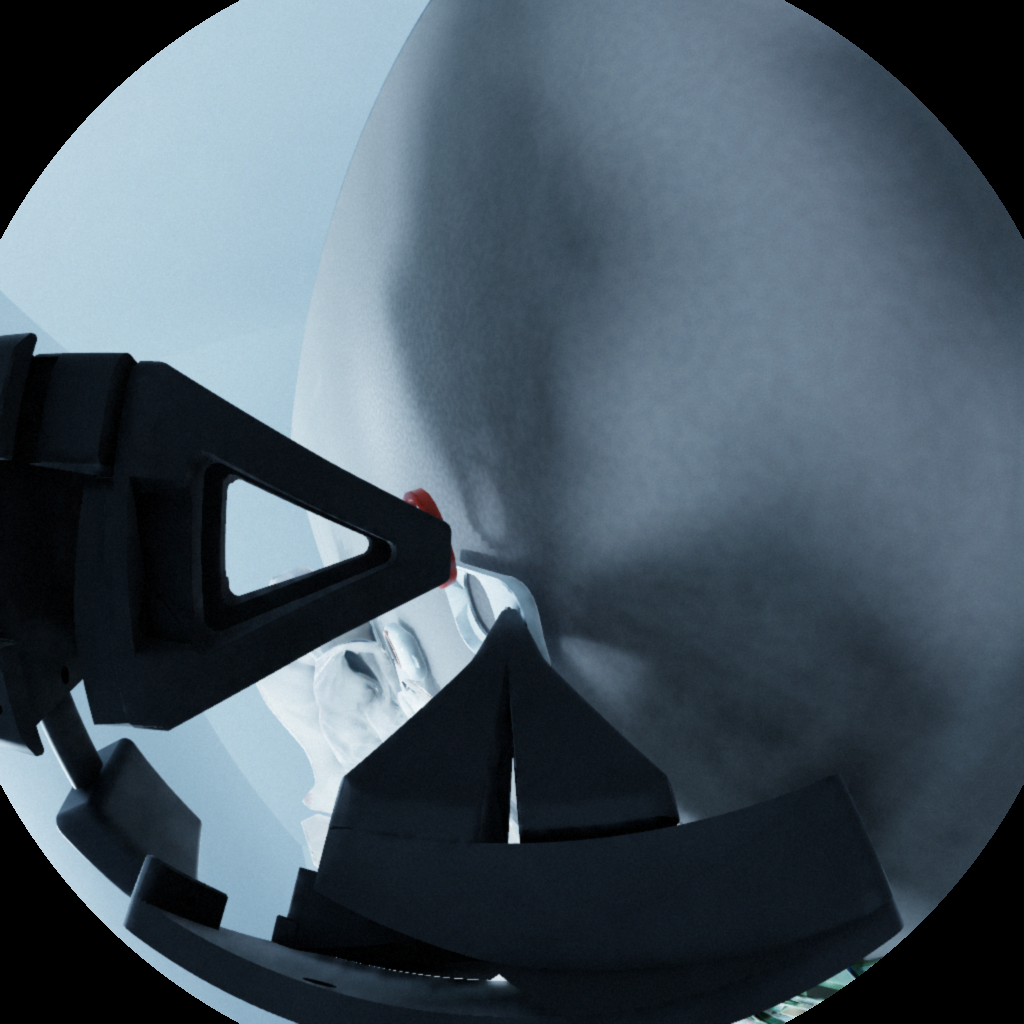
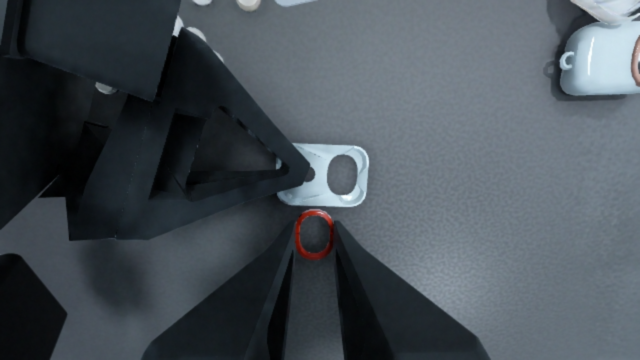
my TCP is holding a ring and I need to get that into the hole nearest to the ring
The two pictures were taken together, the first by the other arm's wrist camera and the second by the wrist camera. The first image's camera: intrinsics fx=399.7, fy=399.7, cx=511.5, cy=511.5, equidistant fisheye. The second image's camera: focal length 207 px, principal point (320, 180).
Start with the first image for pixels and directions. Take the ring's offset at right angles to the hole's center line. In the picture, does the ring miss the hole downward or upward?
It misses upward in the picture.
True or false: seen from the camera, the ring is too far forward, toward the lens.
True
